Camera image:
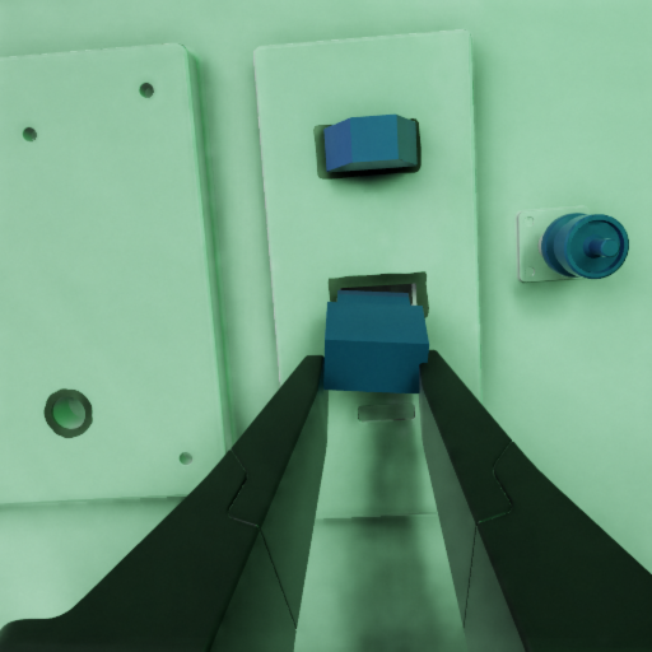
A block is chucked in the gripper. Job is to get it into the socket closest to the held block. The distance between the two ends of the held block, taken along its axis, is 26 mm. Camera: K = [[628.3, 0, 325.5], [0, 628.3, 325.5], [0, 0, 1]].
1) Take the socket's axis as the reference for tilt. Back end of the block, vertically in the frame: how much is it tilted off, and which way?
21°, down
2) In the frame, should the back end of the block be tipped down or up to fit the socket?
up
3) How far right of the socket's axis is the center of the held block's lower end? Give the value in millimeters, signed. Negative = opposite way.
-1.7
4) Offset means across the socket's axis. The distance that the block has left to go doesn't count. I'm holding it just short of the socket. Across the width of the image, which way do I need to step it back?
To the right.
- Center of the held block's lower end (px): [372, 306]
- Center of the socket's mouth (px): [378, 306]
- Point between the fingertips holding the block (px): [379, 362]
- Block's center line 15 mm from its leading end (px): [373, 338]
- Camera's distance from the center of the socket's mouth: 15.3 cm
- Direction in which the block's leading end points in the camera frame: [0.04, -0.50, 0.87]
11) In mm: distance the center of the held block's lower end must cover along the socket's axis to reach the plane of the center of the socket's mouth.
Can't tell exactly from nearly end-on: about 0 to 6 mm. A look from the side would settle it.
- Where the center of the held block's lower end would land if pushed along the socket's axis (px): [371, 305]
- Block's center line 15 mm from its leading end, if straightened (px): [374, 315]
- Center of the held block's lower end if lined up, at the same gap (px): [379, 307]
